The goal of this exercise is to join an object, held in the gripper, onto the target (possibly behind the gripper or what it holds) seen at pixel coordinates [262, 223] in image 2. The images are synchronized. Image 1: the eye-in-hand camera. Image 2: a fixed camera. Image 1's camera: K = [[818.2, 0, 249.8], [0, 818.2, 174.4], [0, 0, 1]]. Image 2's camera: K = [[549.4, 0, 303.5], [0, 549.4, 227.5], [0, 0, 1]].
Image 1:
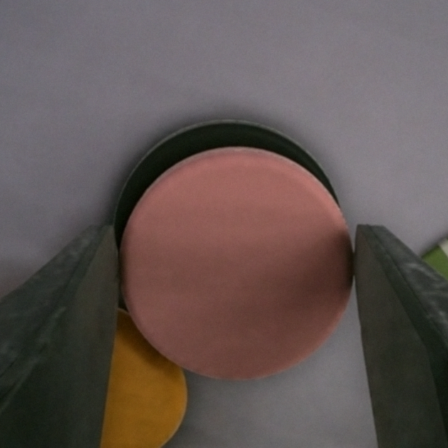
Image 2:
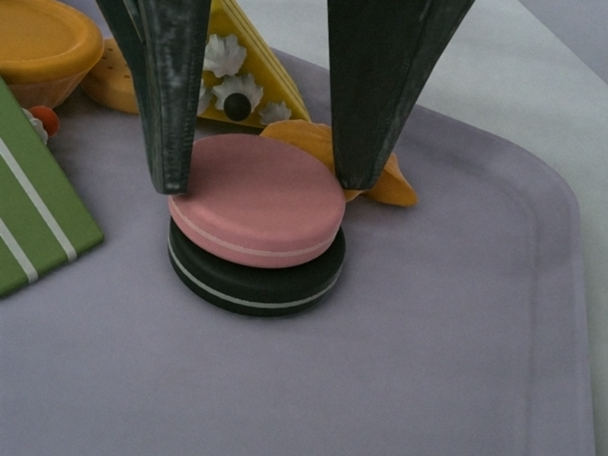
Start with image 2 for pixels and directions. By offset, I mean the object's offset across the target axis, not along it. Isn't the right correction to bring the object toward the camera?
Yes

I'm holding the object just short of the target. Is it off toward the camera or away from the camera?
It's off away from the camera.

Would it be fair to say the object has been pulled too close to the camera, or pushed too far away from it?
pushed

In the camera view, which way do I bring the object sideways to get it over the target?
To the right

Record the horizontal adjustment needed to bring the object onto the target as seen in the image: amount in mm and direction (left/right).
2.7 mm right

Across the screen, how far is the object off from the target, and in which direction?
2.7 mm to the left
